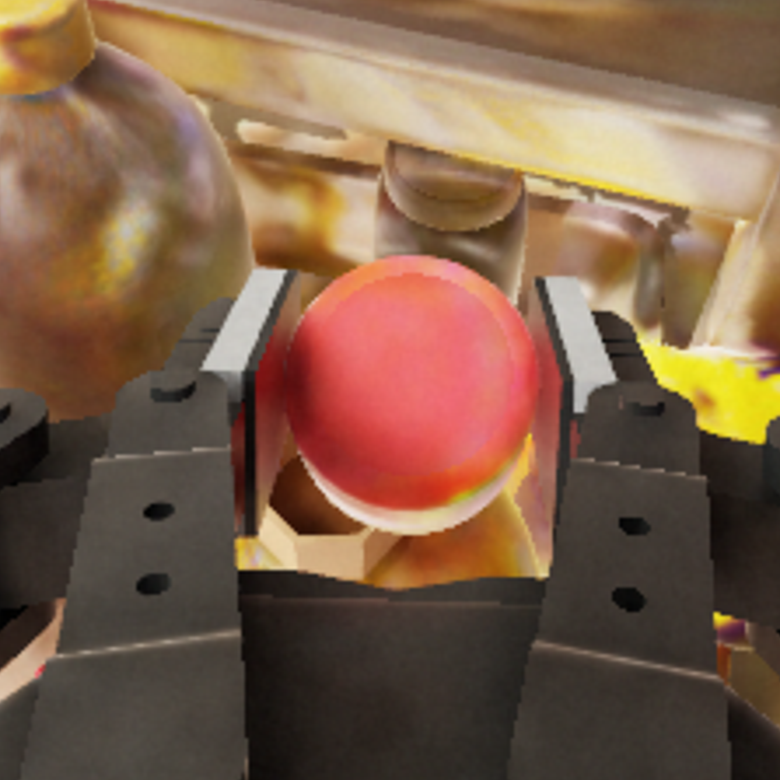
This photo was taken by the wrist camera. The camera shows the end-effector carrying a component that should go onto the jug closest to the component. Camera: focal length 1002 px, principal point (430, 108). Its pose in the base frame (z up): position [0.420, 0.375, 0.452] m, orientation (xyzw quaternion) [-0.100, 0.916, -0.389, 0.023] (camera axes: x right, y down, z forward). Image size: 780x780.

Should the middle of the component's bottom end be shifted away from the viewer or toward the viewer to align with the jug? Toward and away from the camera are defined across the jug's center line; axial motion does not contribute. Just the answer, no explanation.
away

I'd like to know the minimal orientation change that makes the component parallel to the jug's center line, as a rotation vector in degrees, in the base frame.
[15, 2, 0]

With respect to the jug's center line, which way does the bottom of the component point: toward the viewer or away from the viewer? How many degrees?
away, 15°

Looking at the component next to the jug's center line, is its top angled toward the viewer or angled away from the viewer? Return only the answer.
toward

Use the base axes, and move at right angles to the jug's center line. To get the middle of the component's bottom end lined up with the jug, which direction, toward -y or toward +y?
-y

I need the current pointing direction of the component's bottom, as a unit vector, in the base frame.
[0.04, -0.25, -0.97]

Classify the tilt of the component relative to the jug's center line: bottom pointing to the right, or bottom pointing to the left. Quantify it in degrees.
right, 1°
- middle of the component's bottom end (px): (411, 411)
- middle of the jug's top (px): (330, 466)
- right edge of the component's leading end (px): (526, 406)
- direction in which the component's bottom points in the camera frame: [-0.02, 0.51, 0.86]
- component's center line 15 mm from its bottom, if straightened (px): (414, 358)
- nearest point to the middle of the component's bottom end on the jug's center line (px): (323, 367)
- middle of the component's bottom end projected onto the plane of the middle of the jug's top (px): (407, 507)
